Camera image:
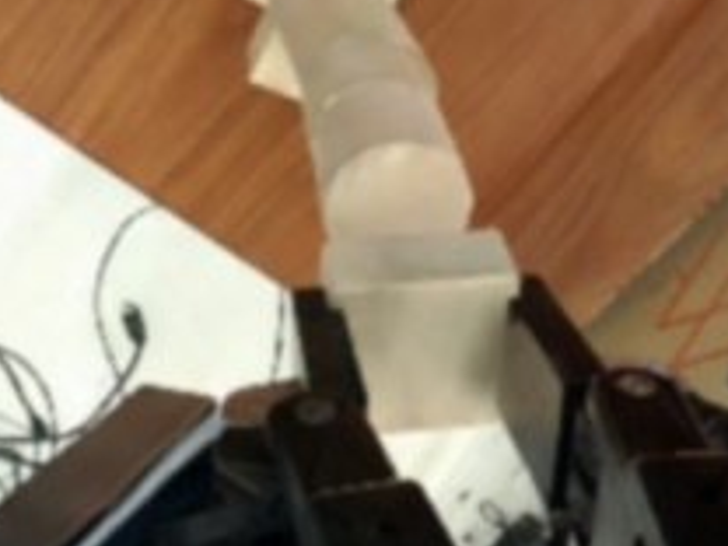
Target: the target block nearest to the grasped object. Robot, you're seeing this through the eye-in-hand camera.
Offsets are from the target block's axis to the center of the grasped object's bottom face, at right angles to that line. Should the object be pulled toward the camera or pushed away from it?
pulled

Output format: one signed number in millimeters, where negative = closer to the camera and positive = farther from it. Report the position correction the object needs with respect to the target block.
-2.3

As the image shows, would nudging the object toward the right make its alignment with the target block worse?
No
